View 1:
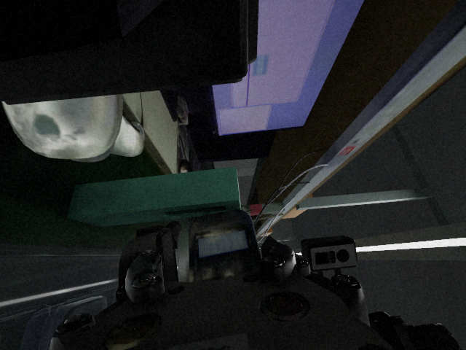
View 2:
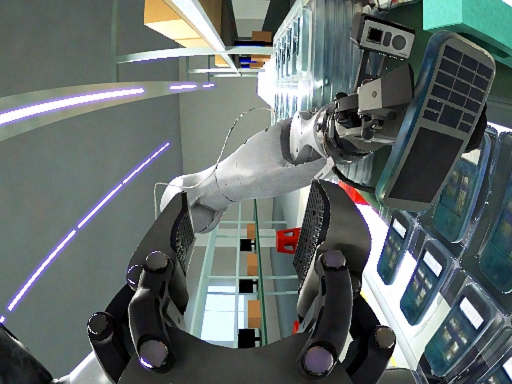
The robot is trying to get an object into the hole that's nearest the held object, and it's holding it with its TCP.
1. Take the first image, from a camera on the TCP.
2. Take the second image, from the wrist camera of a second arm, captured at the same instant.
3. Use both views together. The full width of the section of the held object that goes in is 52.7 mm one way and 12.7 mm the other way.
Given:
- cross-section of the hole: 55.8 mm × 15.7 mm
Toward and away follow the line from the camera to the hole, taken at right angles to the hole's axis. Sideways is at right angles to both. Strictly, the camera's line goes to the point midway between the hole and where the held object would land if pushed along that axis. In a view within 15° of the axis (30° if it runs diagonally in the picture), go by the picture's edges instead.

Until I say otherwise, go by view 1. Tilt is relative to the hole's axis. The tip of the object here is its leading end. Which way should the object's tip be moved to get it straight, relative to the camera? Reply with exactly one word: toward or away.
toward
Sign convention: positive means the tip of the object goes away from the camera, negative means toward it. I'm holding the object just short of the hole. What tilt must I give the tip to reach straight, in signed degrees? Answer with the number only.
-14.9
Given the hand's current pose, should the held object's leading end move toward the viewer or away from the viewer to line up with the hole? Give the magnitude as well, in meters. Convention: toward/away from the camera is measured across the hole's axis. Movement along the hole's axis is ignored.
0.001 m toward
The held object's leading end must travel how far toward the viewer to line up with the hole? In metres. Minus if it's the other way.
0.001
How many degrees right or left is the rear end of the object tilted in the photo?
2.2° right.
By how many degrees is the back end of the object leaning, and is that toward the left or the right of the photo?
2.2°, toward the right.
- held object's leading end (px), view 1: (219,214)
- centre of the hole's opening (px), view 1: (193,211)
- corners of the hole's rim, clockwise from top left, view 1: (157,212), (224,205), (226,210), (165,216)
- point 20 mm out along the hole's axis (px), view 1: (193,235)
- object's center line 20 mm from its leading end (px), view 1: (222,236)
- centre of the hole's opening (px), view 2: (486,46)
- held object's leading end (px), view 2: (469,41)
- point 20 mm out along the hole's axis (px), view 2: (484,75)
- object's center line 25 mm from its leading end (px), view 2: (458,78)
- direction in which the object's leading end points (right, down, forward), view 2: [0.10, -0.77, -0.64]
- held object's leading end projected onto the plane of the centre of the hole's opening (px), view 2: (469,35)
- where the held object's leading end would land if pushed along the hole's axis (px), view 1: (219,210)
